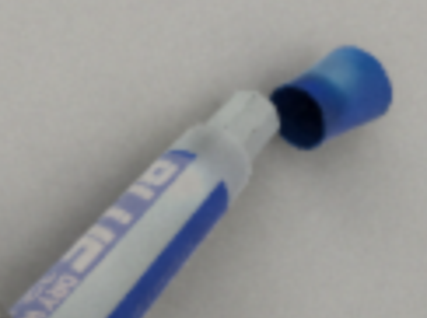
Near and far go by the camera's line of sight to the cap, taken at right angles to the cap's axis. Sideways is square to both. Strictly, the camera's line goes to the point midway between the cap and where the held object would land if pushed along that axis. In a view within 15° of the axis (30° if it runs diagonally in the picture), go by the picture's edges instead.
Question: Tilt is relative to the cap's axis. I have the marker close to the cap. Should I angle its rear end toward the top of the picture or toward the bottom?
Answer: Top
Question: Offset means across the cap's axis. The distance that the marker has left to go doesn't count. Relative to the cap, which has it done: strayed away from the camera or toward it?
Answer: away
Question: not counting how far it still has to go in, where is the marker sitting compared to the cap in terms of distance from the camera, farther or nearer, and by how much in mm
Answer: farther, 4 mm
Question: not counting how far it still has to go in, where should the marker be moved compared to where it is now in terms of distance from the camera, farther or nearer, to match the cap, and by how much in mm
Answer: nearer, 4 mm
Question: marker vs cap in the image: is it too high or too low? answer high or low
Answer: high
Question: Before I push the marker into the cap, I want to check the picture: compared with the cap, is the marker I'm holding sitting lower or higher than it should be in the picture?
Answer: higher
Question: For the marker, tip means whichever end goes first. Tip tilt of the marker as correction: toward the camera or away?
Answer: As correction, the tip should be tilted 9.3° toward the camera.
